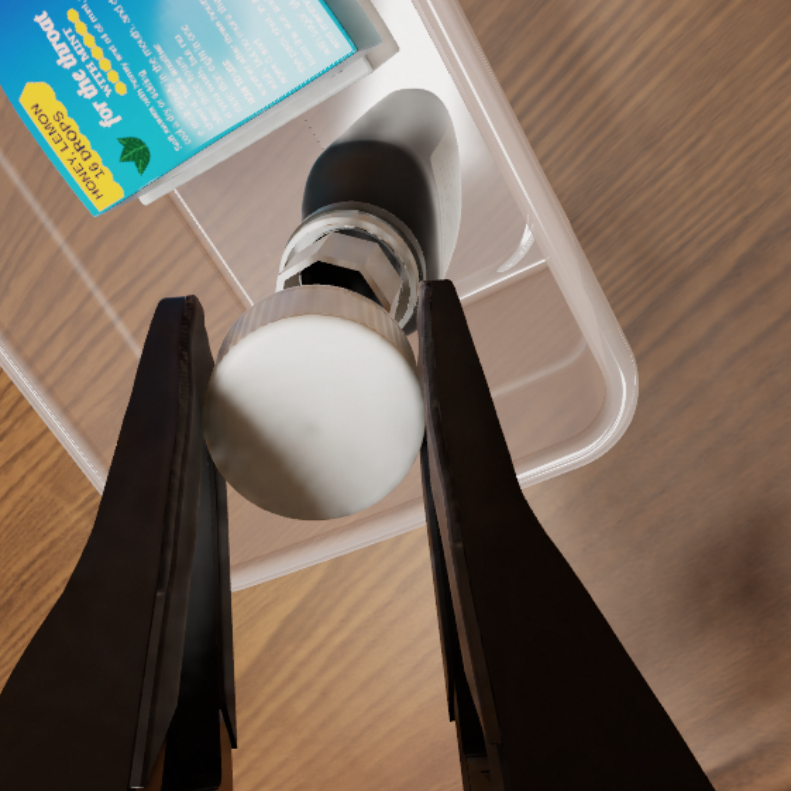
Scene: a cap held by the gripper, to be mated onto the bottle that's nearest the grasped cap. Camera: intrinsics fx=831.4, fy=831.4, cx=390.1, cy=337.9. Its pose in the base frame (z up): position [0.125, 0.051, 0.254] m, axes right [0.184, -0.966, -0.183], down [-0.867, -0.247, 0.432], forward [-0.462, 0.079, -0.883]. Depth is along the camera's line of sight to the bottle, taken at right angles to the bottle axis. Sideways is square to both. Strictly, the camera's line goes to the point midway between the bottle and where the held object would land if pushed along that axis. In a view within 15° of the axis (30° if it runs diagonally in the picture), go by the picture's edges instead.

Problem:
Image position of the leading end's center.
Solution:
(316,382)

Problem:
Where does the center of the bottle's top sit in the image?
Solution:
(330,312)

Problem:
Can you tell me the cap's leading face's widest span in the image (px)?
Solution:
203 px

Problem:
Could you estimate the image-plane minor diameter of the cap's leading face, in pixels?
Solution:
189 px

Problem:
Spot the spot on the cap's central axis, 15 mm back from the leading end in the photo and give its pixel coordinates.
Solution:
(315,421)

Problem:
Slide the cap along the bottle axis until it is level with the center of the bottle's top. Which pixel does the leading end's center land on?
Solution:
(371,282)

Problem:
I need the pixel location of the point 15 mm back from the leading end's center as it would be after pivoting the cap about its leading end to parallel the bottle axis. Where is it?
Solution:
(286,437)

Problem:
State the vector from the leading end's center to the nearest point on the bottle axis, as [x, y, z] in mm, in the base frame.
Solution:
[-8.2, 6.7, 0.0]

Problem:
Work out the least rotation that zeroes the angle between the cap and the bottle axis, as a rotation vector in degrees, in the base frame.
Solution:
[-13, -12, 0]

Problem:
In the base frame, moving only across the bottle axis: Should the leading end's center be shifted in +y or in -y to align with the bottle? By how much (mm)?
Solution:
+y, 6.7 mm

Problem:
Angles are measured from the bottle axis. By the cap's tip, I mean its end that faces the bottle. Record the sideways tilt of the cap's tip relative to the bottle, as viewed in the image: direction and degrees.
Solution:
Left, 8°

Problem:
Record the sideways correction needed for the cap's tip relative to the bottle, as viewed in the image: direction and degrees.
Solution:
Right, 8°

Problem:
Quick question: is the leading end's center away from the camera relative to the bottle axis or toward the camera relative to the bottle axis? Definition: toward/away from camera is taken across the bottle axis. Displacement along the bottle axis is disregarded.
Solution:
toward

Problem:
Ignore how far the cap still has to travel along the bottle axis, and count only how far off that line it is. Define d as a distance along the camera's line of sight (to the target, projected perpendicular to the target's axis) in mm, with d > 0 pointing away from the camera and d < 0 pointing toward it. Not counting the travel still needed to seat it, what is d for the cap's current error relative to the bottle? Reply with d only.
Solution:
-9.9

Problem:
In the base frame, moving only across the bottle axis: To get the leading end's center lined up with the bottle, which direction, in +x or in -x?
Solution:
-x

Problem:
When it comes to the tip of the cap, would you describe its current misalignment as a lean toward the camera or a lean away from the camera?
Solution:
Away

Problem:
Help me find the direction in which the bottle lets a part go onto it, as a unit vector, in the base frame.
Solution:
[0.00, 0.00, -1.00]

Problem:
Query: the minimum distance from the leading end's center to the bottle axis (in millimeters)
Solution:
10.6 mm
